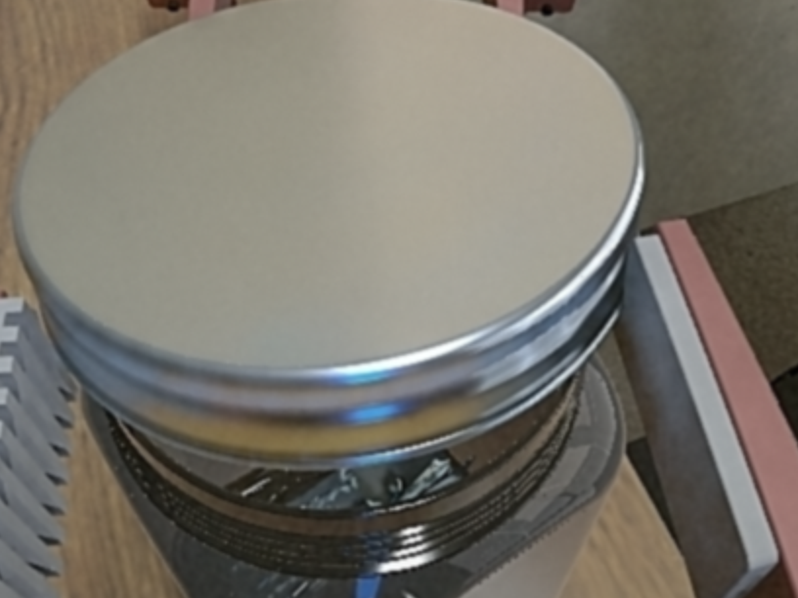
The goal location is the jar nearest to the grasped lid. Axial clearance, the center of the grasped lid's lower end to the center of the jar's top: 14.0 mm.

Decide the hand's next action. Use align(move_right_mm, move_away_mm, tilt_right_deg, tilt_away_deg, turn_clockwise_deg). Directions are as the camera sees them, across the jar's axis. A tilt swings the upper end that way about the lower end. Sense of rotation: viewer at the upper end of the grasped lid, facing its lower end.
align(-0.3, 0.3, 3, -7, 0)
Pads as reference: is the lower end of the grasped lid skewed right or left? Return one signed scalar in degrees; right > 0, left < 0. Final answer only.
+0.2
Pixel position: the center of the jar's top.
(335,284)
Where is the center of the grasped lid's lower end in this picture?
(333,222)
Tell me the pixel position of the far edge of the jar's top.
(326,118)
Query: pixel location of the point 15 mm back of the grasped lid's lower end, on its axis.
(322,133)
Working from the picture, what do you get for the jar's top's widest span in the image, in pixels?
501 px
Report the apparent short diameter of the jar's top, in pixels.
396 px
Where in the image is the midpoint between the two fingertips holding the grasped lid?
(334,318)
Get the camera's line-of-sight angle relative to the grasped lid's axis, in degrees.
49.6°
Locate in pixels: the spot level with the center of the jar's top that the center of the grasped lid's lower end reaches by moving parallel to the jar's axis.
(337,285)
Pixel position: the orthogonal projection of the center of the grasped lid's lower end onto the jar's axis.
(331,221)
